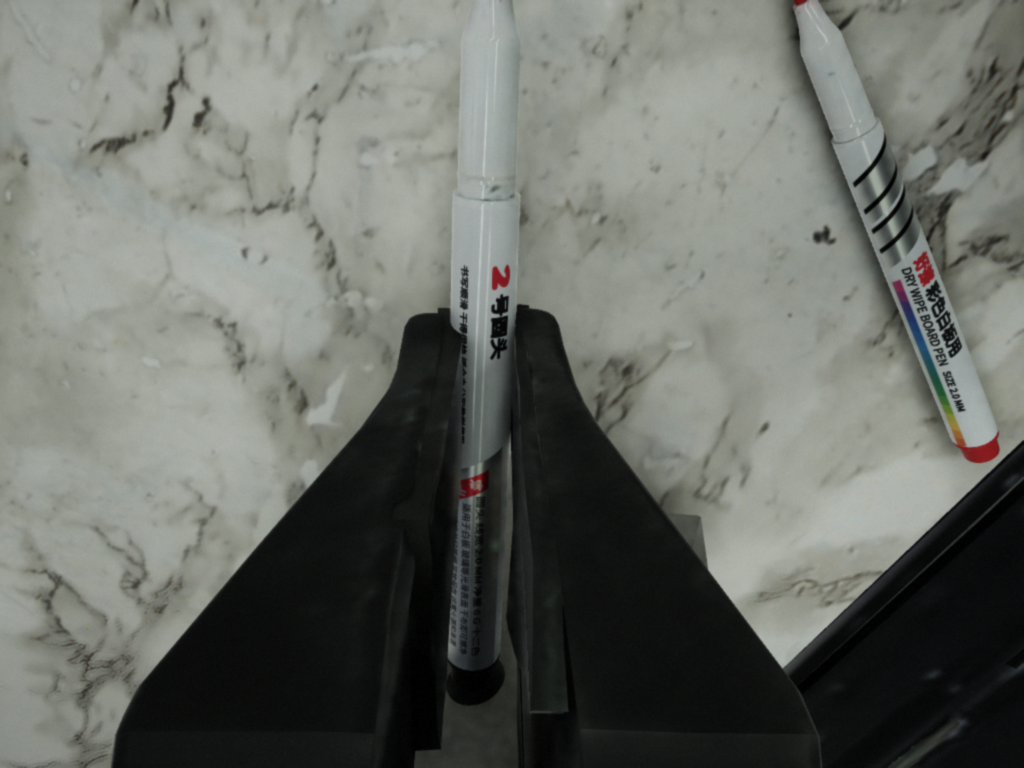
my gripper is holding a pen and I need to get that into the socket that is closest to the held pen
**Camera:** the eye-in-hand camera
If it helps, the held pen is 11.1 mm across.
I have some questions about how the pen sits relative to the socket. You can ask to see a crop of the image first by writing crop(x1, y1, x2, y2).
crop(380, 490, 640, 750)
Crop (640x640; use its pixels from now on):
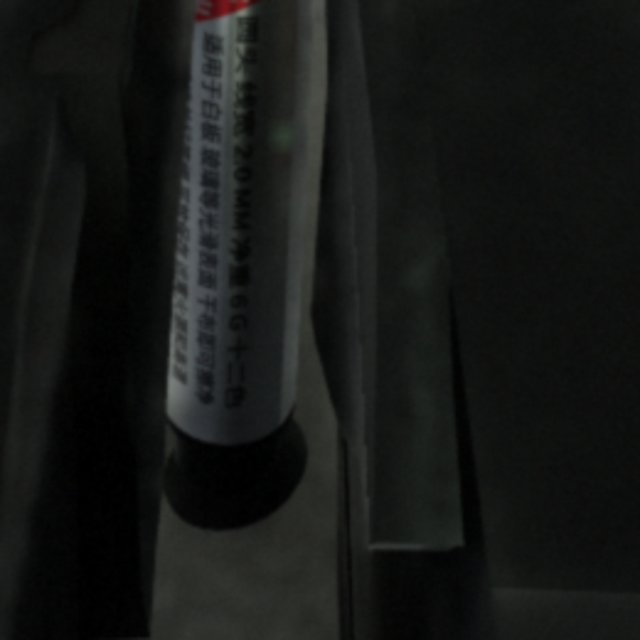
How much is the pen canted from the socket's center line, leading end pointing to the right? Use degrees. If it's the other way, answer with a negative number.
-16
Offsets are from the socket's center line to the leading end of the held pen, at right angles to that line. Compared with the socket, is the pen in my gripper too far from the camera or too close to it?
It's too close to the camera.
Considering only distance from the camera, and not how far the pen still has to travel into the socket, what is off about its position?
It is too close to the camera
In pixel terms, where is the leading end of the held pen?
(226, 456)
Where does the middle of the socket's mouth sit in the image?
(235, 465)
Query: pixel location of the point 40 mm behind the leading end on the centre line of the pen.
(238, 77)
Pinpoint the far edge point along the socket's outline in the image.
(215, 412)
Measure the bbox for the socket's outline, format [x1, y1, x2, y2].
[163, 404, 307, 530]
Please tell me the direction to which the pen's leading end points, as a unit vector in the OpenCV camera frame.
[-0.05, 0.89, 0.45]
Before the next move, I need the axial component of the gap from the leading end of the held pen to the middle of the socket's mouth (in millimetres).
3.5 mm
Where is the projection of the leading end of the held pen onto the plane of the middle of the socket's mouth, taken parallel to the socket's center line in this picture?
(237, 483)
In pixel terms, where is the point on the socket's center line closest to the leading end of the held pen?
(225, 438)
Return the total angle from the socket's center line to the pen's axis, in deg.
16 degrees
